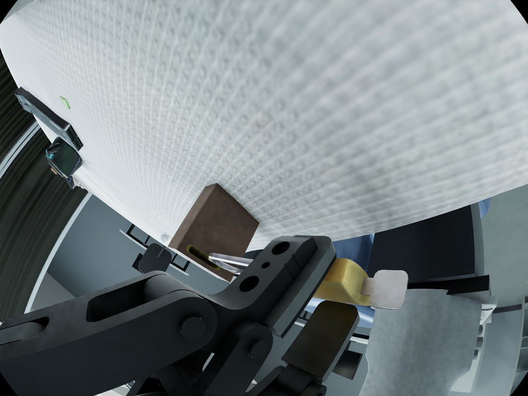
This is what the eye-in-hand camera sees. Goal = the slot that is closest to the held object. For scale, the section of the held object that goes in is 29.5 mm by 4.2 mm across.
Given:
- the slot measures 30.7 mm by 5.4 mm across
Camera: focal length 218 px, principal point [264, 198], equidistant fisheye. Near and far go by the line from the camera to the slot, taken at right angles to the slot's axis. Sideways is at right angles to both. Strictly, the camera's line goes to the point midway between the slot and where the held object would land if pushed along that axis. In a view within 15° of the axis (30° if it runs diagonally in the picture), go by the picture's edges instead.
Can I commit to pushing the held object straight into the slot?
Yes. It's lined up and straight, so slide it straight in.

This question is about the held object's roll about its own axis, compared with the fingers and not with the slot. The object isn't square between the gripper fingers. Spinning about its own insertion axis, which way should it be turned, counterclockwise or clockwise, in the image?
clockwise

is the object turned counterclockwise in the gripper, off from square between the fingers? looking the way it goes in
yes
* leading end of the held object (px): [216, 262]
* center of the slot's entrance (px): [204, 258]
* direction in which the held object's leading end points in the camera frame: [-0.69, 0.11, 0.71]
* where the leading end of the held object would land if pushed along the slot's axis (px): [204, 258]
